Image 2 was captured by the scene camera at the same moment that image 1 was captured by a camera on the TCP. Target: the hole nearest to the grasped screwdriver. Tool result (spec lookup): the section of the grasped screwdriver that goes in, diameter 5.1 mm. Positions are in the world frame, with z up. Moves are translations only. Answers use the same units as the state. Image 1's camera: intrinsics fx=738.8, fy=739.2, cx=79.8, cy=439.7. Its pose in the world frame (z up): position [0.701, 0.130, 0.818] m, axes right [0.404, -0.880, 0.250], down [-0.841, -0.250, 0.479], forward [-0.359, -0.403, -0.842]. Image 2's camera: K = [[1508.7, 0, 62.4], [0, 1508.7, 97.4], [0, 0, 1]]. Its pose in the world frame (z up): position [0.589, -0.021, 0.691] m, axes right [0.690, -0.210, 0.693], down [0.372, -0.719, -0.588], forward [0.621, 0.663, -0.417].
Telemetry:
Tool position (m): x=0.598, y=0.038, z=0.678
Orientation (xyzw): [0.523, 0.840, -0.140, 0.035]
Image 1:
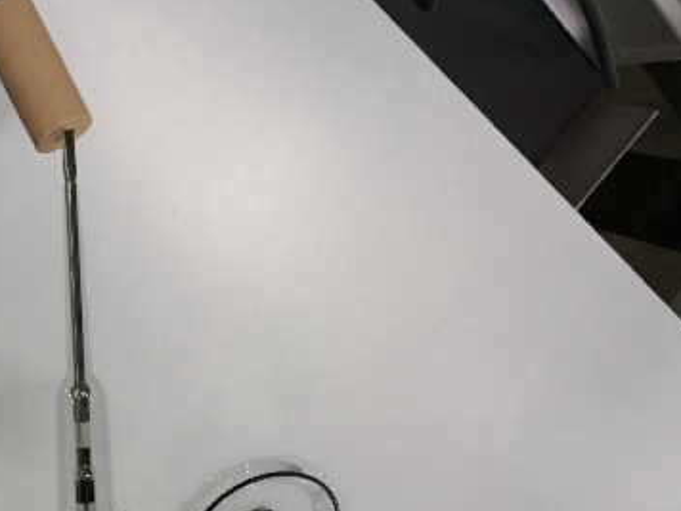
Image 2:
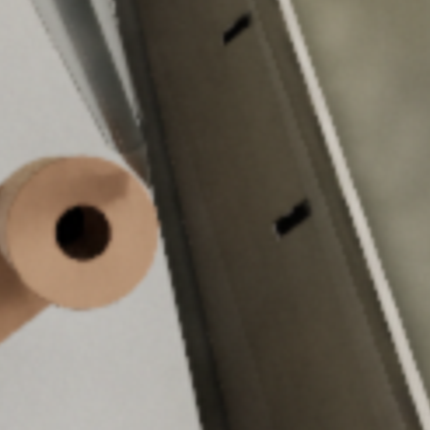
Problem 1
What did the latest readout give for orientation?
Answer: [0.523, 0.840, -0.140, 0.035]
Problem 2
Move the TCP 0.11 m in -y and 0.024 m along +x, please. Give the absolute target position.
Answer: x=0.622, y=-0.072, z=0.678
